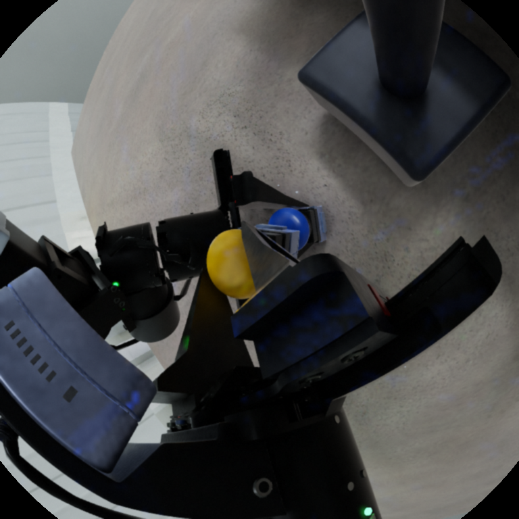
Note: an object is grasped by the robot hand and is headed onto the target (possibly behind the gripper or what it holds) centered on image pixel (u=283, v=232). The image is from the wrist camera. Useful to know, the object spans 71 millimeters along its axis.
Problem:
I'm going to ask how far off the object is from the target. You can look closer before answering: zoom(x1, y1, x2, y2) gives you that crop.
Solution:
zoom(190, 170, 350, 330)
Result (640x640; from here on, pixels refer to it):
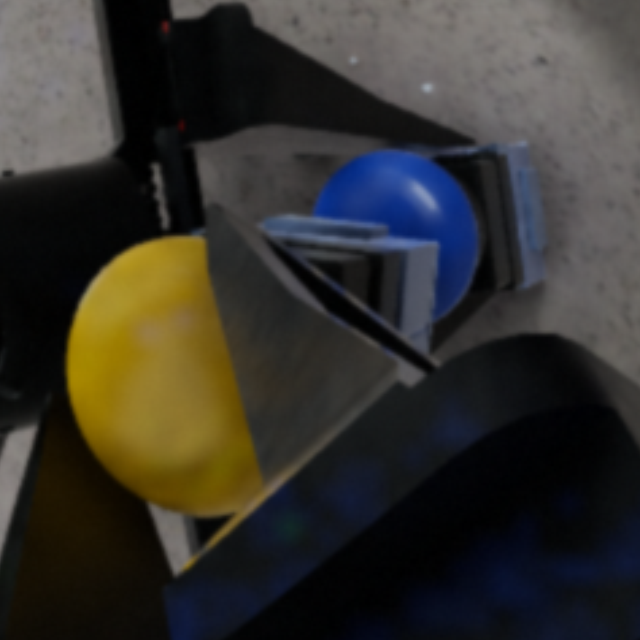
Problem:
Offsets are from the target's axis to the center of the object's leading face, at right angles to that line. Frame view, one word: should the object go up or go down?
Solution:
up
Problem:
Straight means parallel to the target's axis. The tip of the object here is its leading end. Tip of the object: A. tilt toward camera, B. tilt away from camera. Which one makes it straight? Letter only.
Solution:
A
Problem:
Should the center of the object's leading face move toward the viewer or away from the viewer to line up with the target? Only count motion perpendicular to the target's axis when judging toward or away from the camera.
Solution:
Toward
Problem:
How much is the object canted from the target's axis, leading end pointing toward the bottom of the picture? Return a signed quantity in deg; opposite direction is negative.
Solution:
1
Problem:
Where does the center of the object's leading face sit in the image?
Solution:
(340, 320)
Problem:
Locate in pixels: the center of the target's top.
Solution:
(374, 248)
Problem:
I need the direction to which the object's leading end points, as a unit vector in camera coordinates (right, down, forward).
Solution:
[0.43, -0.18, 0.89]
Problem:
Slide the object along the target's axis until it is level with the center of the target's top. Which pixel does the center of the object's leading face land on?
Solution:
(373, 306)
